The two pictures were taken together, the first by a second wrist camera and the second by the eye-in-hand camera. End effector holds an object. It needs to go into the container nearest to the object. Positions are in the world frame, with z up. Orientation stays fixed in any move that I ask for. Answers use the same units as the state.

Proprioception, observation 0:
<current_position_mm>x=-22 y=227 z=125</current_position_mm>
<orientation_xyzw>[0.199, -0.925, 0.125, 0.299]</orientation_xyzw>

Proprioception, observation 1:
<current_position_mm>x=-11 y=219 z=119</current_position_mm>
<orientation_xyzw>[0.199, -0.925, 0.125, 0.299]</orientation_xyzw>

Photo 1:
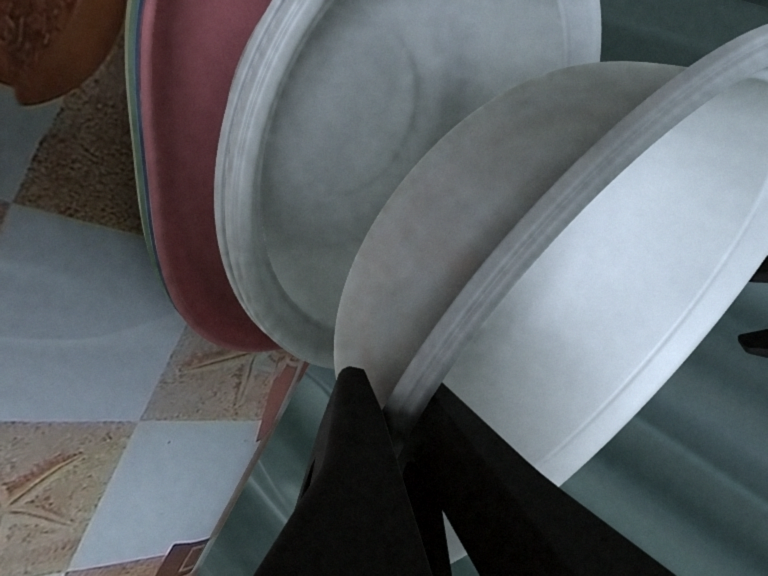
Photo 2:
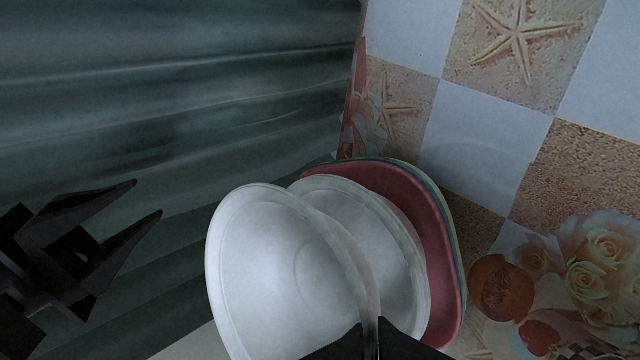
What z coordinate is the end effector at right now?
119
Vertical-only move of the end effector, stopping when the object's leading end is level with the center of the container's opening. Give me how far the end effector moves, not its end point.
x=0 y=0 z=-25
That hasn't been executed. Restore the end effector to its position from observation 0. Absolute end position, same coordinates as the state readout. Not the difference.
x=-22 y=227 z=125
